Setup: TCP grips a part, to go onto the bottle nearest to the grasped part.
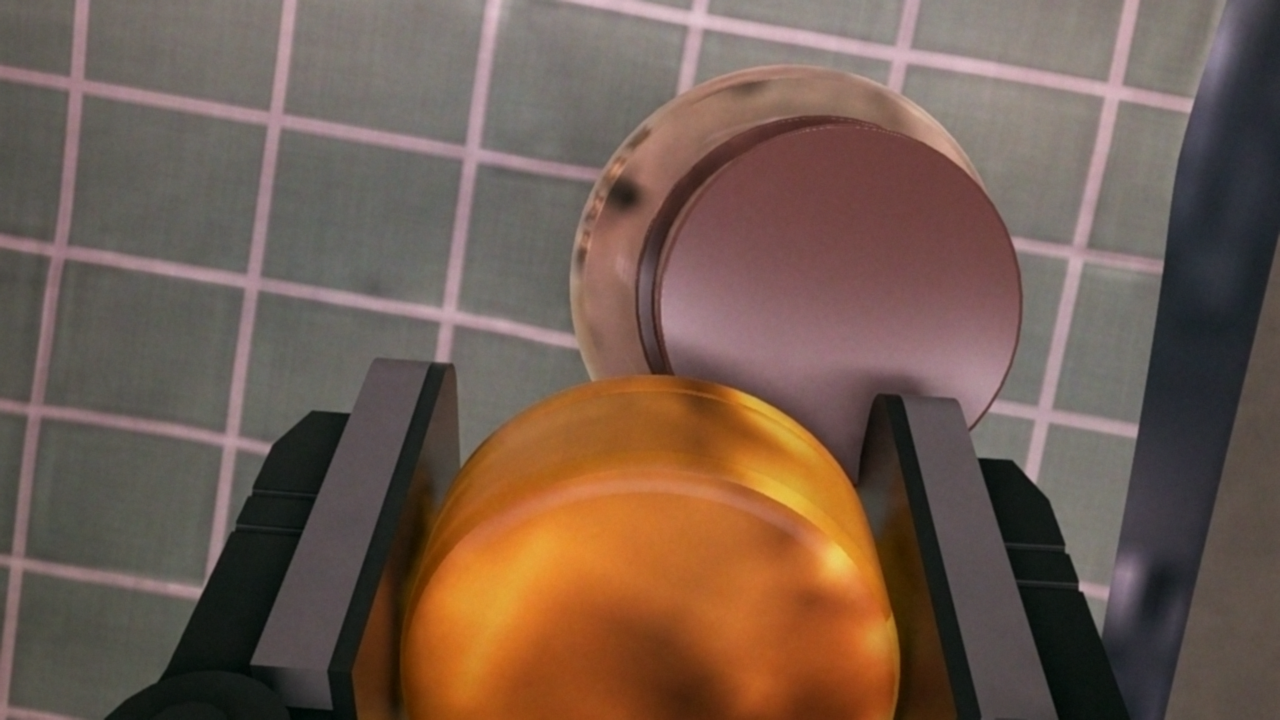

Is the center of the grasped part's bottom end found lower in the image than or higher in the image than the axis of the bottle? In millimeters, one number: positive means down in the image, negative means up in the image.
23.5

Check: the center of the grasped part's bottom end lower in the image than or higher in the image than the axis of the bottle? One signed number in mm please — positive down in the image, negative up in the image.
23.5

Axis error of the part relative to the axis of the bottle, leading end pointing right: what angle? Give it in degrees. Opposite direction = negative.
1

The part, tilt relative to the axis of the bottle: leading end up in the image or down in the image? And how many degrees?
Up, 14°

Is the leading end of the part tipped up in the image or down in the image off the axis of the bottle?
Up
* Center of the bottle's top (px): x=841, y=310
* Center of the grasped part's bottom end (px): x=651, y=579
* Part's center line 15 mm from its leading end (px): x=648, y=681
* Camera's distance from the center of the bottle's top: 11.3 cm
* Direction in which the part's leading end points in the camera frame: [0.02, -0.36, 0.93]
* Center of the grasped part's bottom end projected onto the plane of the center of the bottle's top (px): x=651, y=554
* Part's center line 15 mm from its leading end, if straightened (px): x=652, y=638
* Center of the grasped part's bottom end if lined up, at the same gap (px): x=855, y=317
